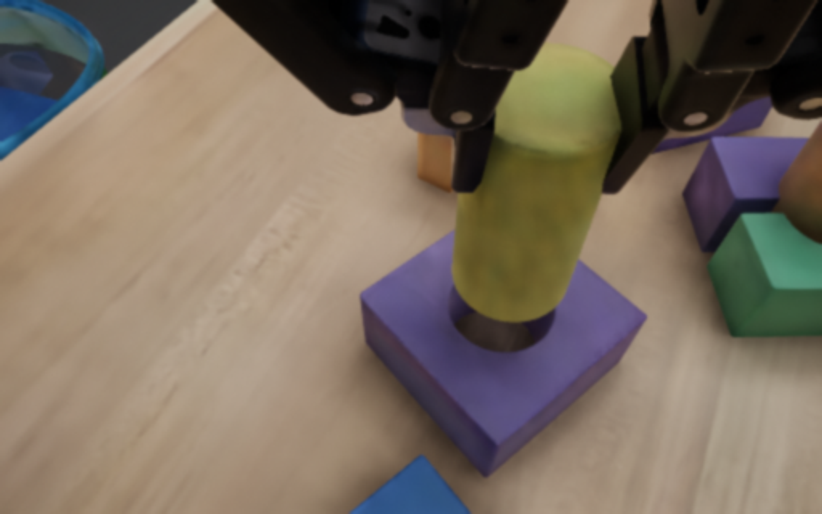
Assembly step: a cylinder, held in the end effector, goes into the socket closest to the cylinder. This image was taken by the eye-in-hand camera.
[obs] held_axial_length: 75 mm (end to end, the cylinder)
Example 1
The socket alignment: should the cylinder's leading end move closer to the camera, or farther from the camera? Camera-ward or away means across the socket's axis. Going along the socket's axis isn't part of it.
farther
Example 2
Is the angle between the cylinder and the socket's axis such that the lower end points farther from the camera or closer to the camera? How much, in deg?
1° farther
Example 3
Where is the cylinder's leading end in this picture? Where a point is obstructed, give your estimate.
(509, 272)
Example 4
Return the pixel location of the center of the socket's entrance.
(501, 304)
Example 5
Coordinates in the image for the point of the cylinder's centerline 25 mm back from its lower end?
(520, 225)
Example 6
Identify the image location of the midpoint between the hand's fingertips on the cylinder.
(533, 159)
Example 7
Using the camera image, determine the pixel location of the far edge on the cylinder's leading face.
(519, 227)
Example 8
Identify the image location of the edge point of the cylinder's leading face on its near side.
(498, 321)
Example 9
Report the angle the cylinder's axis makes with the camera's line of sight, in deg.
34
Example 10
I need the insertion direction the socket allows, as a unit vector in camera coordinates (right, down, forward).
[0.00, 0.58, 0.81]
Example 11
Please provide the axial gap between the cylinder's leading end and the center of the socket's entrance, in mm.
27.0
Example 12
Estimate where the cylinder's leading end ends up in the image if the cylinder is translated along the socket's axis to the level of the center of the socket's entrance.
(500, 313)
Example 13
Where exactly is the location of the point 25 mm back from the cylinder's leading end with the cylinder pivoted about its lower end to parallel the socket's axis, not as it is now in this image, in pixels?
(520, 224)
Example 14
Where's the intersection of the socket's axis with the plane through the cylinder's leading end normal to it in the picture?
(510, 262)
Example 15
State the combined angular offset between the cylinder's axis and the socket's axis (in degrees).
1
